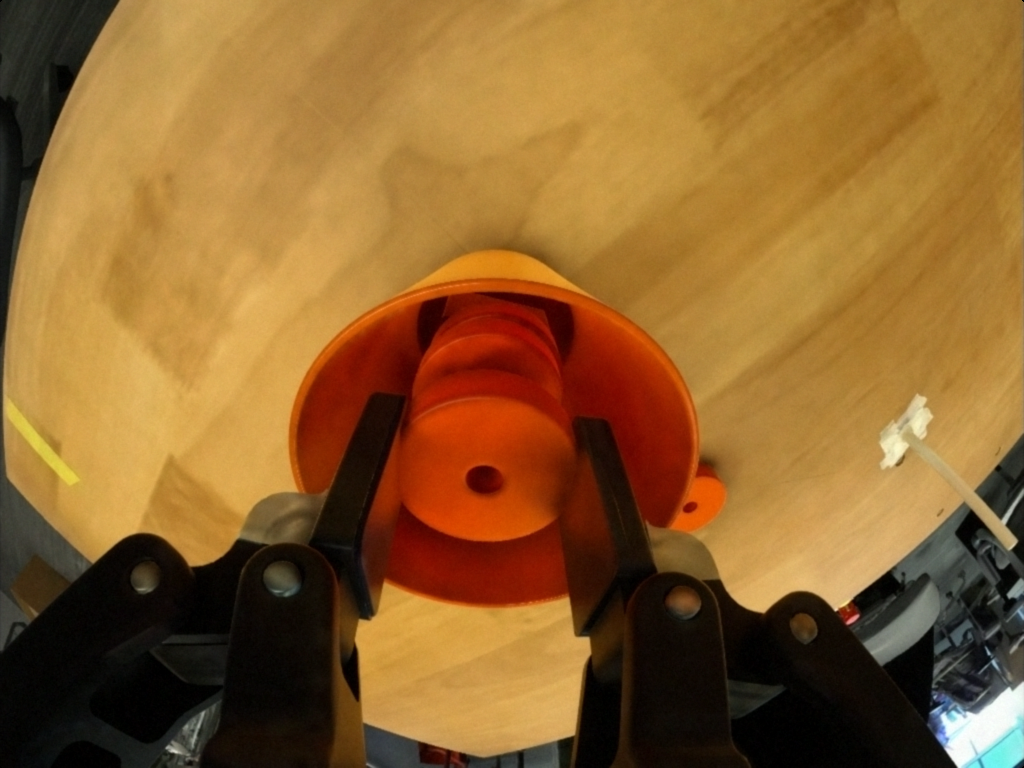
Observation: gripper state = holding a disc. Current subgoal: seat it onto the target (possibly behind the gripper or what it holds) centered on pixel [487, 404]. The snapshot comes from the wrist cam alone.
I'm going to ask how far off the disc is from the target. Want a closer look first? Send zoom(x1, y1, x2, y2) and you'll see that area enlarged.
zoom(390, 270, 670, 550)
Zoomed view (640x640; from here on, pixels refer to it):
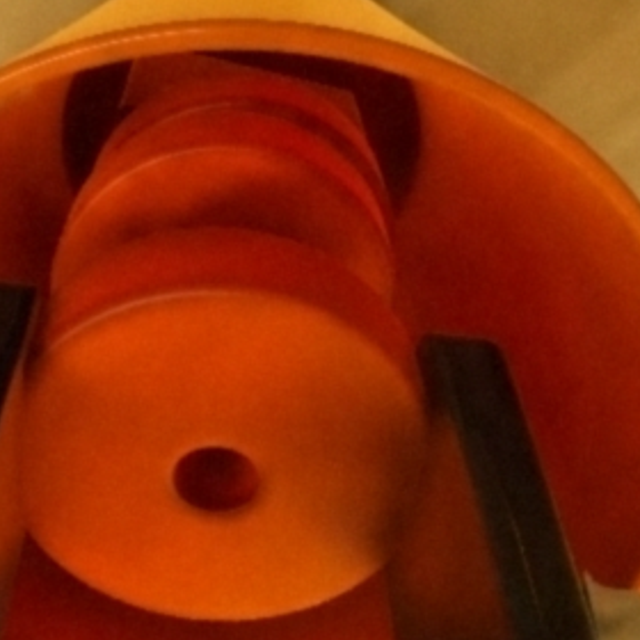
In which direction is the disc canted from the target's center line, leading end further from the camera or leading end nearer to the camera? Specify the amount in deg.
1.7 degrees nearer
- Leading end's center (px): (218, 405)
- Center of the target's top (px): (222, 308)
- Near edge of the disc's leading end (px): (226, 223)
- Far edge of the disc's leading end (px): (213, 548)
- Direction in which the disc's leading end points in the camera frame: [-0.02, -0.49, 0.87]
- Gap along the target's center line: 17.4 mm
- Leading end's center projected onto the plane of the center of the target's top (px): (222, 307)
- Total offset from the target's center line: 0.1 mm
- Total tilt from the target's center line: 1.7 degrees
